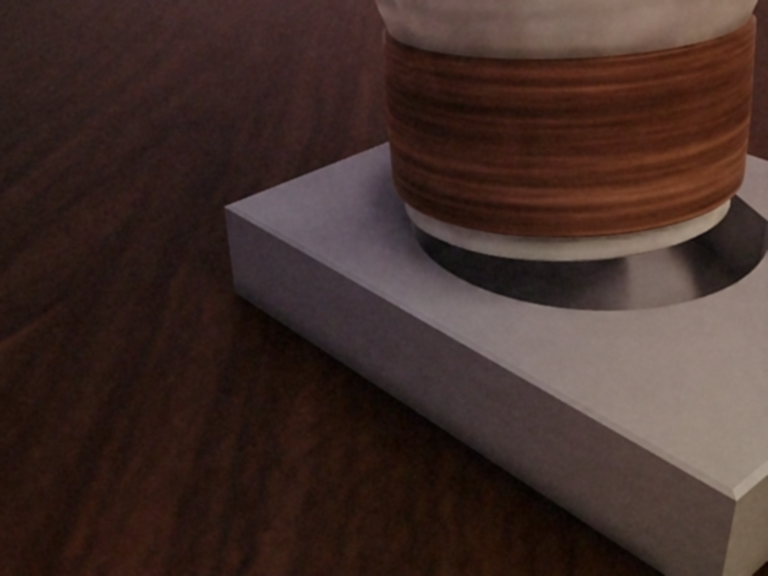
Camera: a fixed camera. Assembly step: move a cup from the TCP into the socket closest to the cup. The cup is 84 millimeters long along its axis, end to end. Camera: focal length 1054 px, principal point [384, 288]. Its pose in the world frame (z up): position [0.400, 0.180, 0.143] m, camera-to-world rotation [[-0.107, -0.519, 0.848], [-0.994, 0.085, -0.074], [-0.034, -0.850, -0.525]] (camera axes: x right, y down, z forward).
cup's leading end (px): [563, 200]
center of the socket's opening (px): [586, 215]
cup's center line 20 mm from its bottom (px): [563, 104]
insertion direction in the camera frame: [0.03, 0.85, 0.53]
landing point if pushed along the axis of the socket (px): [562, 216]
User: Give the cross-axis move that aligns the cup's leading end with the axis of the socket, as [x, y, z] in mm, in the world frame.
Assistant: [-0.2, -4.8, 0.0]
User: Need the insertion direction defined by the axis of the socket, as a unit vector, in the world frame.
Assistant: [0.00, 0.00, -1.00]
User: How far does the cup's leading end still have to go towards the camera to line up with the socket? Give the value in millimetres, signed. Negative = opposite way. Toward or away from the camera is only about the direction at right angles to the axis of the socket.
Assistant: -1
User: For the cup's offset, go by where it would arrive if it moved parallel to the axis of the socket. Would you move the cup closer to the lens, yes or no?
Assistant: No
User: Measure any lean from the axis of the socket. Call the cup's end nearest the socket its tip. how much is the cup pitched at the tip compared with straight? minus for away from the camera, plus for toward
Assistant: +6°
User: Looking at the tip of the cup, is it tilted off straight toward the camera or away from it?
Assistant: Toward
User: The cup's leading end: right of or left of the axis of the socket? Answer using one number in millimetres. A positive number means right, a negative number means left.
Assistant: -5
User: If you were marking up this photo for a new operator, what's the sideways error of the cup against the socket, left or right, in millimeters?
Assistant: Left, 5 mm
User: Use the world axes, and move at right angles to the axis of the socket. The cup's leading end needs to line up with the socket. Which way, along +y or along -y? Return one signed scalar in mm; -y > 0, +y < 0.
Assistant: 5
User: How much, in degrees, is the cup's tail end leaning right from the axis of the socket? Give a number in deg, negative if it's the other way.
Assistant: -3
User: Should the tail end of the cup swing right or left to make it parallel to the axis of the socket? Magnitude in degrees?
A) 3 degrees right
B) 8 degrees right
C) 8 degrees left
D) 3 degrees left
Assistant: A
